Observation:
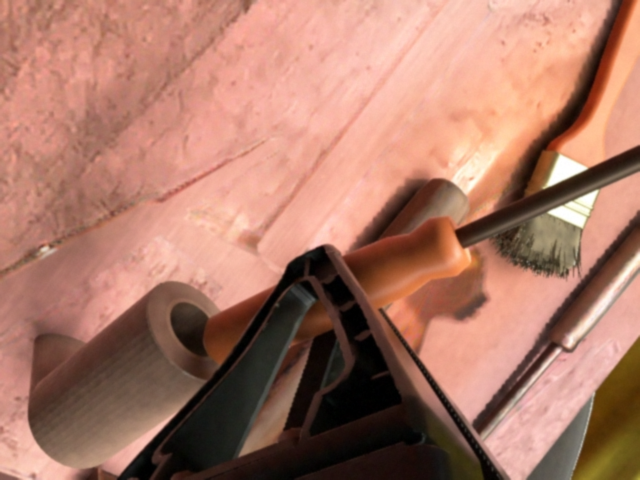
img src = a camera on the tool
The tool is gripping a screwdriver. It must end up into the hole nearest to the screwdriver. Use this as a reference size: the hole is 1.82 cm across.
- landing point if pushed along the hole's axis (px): (208, 349)
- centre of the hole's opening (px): (195, 328)
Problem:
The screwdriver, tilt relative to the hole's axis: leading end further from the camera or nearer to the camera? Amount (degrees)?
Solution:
further, 4 degrees
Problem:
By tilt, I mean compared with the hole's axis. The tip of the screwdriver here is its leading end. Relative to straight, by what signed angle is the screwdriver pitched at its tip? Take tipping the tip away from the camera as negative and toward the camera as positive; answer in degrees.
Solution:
-4°
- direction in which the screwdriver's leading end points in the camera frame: [-0.82, 0.40, 0.40]
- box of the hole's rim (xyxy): [170, 302, 218, 356]
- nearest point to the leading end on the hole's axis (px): (200, 324)
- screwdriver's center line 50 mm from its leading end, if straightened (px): (346, 248)
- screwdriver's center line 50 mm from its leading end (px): (361, 280)
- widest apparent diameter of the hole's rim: 62 px
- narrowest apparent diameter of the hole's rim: 38 px
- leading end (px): (214, 345)
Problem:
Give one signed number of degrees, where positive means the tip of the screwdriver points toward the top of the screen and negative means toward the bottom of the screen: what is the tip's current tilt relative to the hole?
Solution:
10
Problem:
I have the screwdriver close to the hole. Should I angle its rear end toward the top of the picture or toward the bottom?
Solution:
Top
